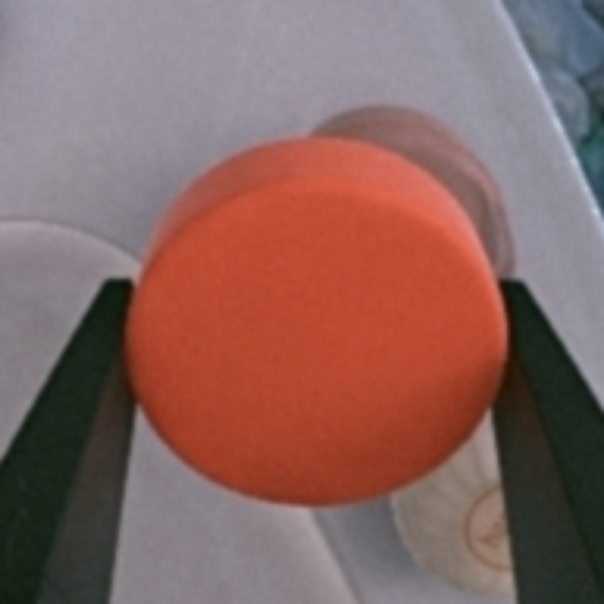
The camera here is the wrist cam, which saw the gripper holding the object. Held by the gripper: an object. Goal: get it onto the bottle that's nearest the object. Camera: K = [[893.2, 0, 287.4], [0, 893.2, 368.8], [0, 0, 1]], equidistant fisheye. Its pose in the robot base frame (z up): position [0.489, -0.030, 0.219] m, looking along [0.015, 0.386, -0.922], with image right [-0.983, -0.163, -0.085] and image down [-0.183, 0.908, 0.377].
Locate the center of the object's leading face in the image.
(314, 305)
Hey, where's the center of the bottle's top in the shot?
(388, 268)
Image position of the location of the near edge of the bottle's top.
(395, 140)
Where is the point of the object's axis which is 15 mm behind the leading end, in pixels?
(316, 354)
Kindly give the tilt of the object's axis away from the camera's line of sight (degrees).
28°
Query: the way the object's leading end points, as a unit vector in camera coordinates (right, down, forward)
[0.00, -0.53, 0.84]
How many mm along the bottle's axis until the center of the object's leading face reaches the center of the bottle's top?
28.0 mm
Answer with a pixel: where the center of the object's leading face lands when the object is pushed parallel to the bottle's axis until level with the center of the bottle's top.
(322, 259)
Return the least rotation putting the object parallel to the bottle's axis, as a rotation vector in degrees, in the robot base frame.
[9, 6, 0]
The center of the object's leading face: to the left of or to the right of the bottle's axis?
Left
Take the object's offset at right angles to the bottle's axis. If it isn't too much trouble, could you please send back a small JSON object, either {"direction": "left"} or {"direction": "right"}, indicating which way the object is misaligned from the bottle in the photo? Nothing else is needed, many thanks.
{"direction": "left"}
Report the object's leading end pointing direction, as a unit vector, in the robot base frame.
[0.11, -0.16, -0.98]
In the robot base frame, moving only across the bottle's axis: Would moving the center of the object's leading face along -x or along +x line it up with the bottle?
-x
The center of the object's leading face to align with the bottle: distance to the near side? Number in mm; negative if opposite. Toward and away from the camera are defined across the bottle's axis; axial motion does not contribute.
-1.2
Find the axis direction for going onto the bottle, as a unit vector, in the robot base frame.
[0.00, 0.00, -1.00]
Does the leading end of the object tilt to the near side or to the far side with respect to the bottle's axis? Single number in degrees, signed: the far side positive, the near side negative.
-10
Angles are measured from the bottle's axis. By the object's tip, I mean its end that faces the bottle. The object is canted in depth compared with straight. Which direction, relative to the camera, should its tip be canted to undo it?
Away from the camera
